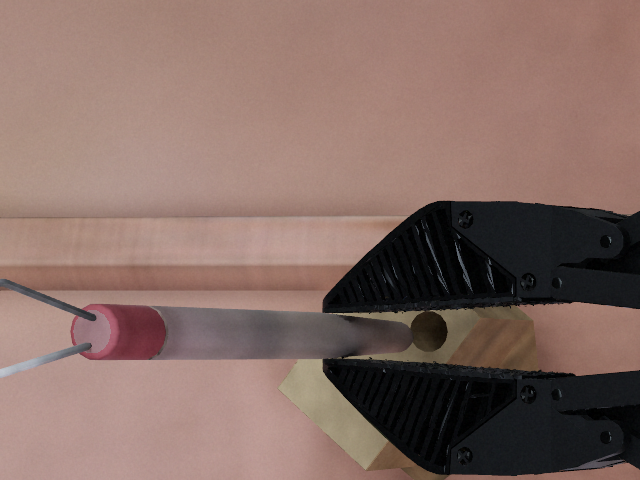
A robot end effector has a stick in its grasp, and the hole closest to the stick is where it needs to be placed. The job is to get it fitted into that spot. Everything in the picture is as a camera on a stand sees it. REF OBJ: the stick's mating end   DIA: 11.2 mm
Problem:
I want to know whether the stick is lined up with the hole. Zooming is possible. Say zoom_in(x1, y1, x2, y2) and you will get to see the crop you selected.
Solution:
zoom_in(320, 260, 470, 410)
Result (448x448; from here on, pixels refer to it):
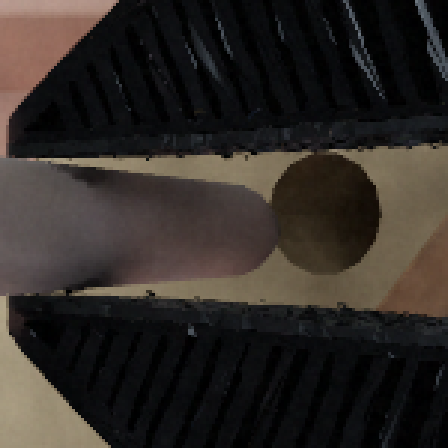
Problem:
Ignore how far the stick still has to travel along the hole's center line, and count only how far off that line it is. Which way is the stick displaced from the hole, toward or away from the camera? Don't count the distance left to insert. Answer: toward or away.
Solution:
away
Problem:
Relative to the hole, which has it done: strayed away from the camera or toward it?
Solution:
away
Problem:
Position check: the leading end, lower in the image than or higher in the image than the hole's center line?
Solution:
lower
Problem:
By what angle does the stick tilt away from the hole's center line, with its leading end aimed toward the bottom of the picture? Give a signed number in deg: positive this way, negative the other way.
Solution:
-0.3
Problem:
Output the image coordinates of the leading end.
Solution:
(250, 230)
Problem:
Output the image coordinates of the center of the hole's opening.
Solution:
(324, 213)
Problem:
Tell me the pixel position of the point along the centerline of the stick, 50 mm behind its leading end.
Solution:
(26, 226)
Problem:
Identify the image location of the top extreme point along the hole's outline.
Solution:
(326, 151)
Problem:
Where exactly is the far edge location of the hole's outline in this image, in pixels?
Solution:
(267, 211)
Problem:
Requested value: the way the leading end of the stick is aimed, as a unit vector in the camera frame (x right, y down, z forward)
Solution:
[0.43, 0.05, 0.90]
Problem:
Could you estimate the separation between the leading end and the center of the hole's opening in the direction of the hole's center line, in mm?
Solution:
13.7 mm
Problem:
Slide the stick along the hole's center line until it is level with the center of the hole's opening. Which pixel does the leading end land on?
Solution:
(306, 232)
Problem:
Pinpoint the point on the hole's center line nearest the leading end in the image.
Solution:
(268, 211)
